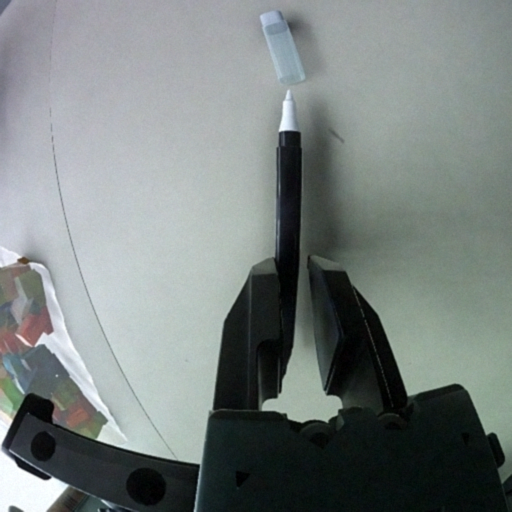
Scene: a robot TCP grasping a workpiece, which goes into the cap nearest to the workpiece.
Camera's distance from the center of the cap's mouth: 11.1 cm
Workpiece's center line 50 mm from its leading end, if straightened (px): [319, 215]
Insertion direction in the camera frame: [-0.23, -0.94, -0.25]

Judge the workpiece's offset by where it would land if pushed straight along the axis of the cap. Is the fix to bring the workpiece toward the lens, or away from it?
Away from the lens, 4.5 mm.

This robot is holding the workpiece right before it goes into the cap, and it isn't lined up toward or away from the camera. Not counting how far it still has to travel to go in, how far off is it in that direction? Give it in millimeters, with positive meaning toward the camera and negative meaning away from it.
+4.5 mm
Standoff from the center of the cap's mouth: 5.6 mm
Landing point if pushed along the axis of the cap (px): [285, 76]
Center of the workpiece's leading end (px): [289, 89]

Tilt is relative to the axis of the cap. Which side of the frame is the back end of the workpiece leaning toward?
Left

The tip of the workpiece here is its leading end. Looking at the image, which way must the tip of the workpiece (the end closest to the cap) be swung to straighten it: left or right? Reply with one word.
left
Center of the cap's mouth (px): [292, 79]
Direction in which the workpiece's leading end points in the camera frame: [0.00, -0.96, -0.29]
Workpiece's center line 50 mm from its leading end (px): [288, 218]
